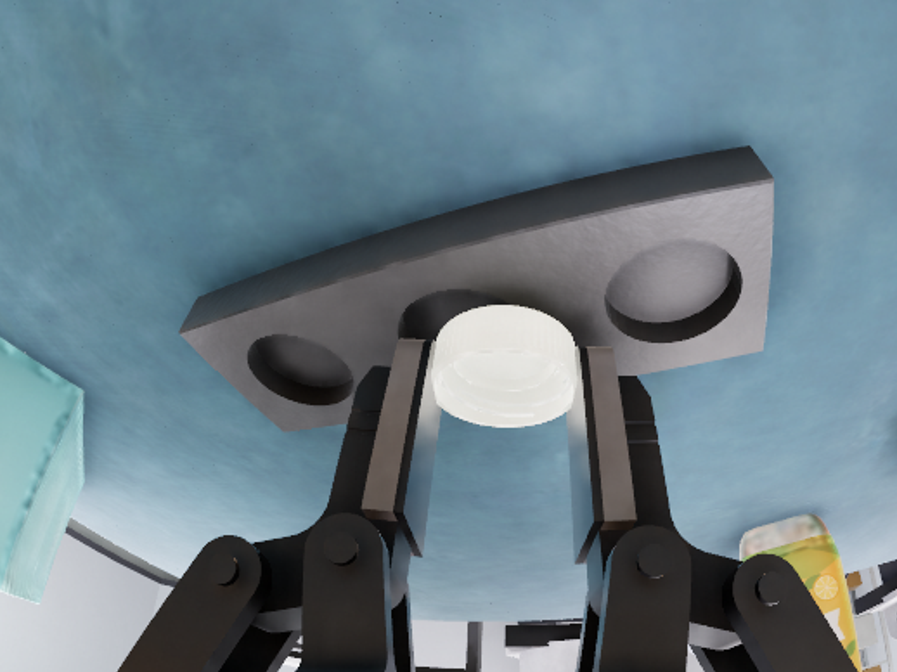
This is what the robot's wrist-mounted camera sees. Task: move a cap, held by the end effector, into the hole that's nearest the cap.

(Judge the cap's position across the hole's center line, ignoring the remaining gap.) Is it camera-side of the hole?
Yes.
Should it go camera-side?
No.
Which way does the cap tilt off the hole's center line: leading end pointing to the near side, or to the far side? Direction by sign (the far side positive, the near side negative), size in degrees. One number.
-4
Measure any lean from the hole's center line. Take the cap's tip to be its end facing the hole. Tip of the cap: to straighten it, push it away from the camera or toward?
Away
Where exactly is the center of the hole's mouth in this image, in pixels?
(463, 338)
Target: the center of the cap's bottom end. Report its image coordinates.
(505, 348)
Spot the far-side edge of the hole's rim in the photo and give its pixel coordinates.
(462, 378)
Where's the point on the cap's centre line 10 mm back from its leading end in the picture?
(503, 389)
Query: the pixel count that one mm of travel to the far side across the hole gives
3.0
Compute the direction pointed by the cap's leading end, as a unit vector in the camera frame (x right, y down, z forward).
[0.02, -0.80, 0.60]
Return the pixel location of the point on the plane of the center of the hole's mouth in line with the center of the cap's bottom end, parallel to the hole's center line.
(506, 326)
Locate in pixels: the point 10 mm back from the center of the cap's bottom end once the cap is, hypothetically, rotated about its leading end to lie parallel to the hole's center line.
(504, 387)
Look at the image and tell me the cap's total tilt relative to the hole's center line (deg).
4
